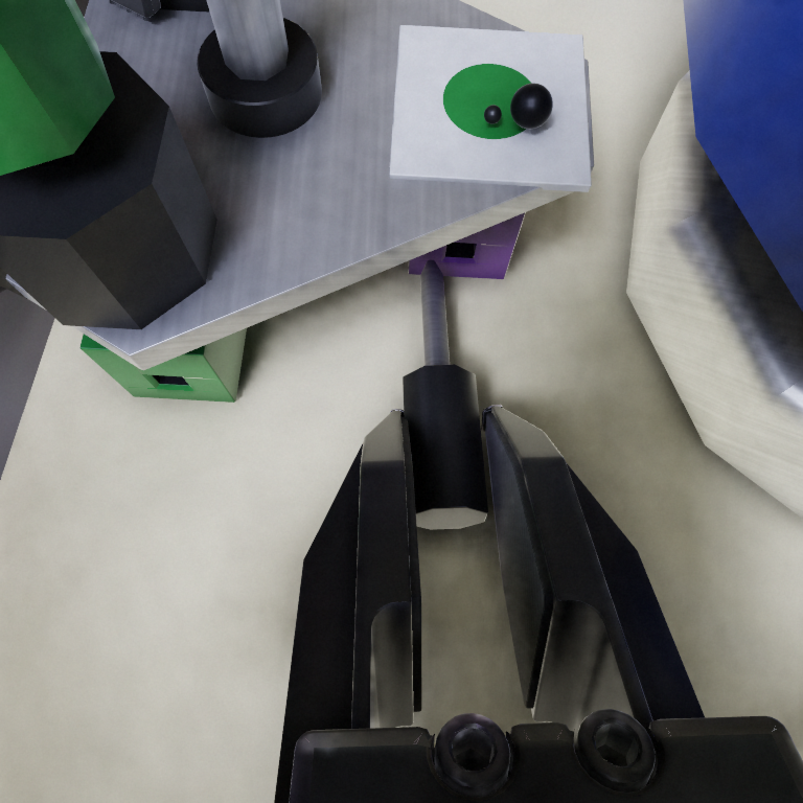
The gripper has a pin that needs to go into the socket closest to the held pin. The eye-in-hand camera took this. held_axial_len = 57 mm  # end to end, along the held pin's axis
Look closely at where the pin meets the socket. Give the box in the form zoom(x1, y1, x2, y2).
zoom(300, 170, 520, 390)
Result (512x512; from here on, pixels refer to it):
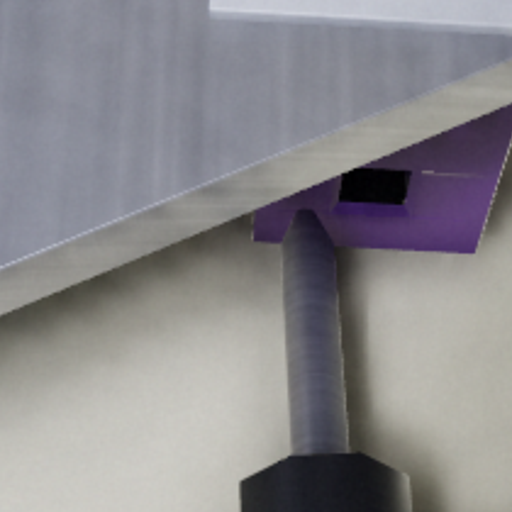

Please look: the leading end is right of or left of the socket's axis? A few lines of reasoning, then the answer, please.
Leading end at [304, 213], socket at [374, 190]
Gap along the axis ≈ 1.4 mm
Pushed straight in, it lands at [305, 199]
Its miss has a component of 68.8 px left
Scale that way ≈ 10.82 px/mm
Offset = 68.8 / 10.82 = 6.4 mm
=> Left

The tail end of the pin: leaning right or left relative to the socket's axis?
Right

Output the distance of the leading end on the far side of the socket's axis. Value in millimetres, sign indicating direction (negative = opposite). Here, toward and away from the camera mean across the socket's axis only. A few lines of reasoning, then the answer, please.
Leading end at [304, 213], socket at [374, 190]
Gap along the axis ≈ 1.4 mm
Pushed straight in, it lands at [305, 199]
Its miss has a component of 11.0 px farther from the camera
Scale that way ≈ 6.02 px/mm
Offset = 11.0 / 6.02 = 1.8 mm
=> 1.8

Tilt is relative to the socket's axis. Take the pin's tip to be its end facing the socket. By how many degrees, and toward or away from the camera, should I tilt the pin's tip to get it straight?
6 degrees, toward the camera.

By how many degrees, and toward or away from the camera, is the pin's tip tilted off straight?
6 degrees, away from the camera.

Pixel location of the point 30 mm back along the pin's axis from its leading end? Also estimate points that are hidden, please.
[323, 499]

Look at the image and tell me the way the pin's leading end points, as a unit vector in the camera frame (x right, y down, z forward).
[-0.03, -0.90, 0.44]

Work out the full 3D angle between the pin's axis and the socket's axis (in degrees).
8°
